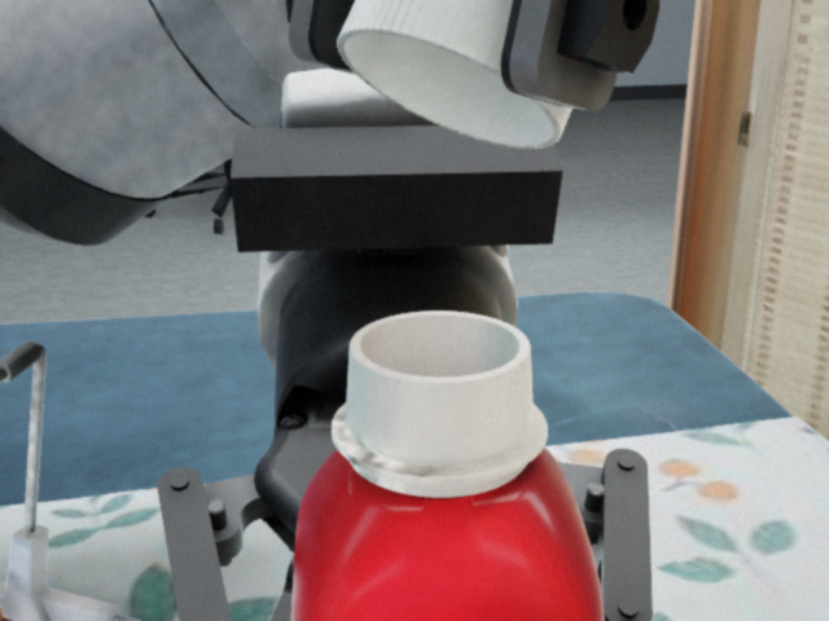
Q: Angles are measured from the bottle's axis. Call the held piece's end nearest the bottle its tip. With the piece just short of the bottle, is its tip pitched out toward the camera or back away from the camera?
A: Out toward the camera
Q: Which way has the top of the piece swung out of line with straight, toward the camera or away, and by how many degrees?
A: Away from the camera, 27.8°
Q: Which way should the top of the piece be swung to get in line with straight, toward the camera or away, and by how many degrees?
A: Toward the camera, 27.8°
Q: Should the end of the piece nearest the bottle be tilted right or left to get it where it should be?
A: right
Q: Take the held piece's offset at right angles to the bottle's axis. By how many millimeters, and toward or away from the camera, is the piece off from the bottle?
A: 1.4 mm away from the camera.
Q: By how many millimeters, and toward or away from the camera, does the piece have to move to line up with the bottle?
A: 1.4 mm toward the camera.
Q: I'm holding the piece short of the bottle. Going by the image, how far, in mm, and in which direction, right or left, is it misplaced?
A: 1.0 mm, right
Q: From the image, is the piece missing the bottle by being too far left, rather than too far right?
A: No
